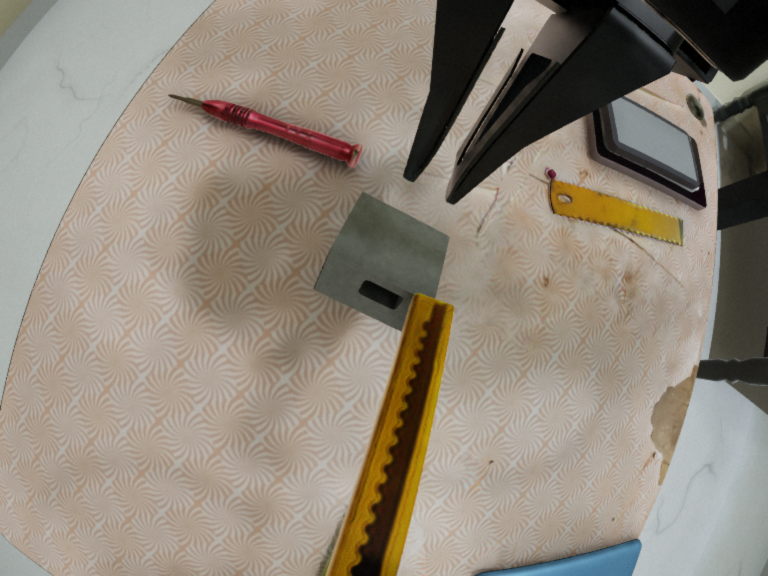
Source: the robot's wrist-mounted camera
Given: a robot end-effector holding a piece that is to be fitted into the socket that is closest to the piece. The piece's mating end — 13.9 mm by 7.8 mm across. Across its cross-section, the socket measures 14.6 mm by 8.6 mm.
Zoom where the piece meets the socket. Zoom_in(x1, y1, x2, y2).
zoom_in(330, 210, 600, 480)
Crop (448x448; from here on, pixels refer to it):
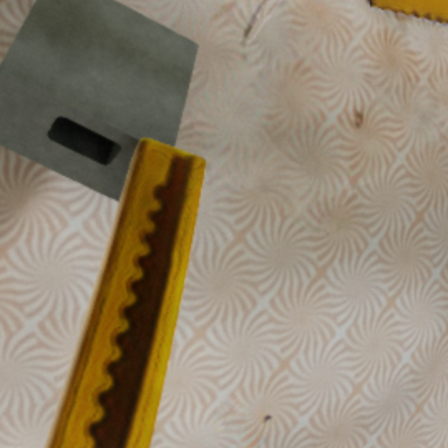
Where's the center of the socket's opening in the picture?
(83, 141)
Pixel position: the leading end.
(169, 157)
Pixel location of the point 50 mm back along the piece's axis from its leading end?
(111, 390)
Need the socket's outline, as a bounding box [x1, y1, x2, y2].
[44, 114, 123, 167]
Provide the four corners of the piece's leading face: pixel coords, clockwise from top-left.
(142, 132), (209, 156), (195, 181), (131, 158)
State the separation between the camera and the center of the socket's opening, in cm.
13.0 cm
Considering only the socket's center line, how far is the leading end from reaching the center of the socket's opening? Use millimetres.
1 mm
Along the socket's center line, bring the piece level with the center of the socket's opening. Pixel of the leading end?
(171, 151)
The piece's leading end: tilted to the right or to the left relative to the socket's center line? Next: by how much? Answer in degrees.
Left, 0.3 degrees
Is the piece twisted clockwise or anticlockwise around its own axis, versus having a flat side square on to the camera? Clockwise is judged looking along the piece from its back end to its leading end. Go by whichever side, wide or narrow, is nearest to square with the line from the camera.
Clockwise
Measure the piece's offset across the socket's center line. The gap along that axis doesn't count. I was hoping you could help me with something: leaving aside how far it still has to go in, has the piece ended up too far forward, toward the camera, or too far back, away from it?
forward
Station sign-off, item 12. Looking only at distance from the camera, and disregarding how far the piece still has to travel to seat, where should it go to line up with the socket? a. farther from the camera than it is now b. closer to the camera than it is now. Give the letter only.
a
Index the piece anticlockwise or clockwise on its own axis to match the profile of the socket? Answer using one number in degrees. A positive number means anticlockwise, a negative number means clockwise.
-10.1
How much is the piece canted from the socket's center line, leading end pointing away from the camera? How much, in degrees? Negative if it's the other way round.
+5.3
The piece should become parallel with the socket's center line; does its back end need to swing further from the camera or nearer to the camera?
Further
